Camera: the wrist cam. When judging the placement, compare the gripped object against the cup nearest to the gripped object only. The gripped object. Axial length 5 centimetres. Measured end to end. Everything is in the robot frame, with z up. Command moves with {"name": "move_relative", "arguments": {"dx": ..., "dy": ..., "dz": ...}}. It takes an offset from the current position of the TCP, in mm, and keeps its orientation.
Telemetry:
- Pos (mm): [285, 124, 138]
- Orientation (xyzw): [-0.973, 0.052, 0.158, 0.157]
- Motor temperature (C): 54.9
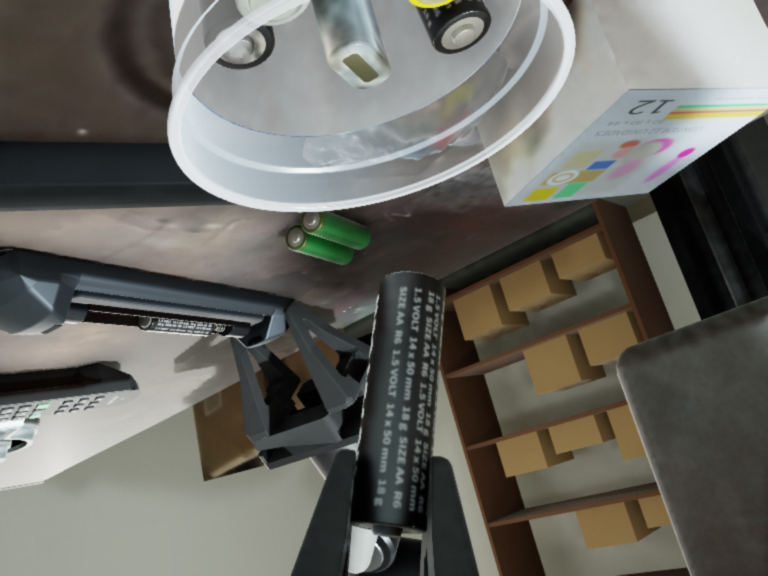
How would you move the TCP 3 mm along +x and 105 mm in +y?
{"name": "move_relative", "arguments": {"dx": 3, "dy": 105, "dz": 0}}

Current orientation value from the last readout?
[-0.973, 0.052, 0.158, 0.157]

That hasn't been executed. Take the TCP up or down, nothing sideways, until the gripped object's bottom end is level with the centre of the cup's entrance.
{"name": "move_relative", "arguments": {"dx": 0, "dy": 0, "dz": -31}}
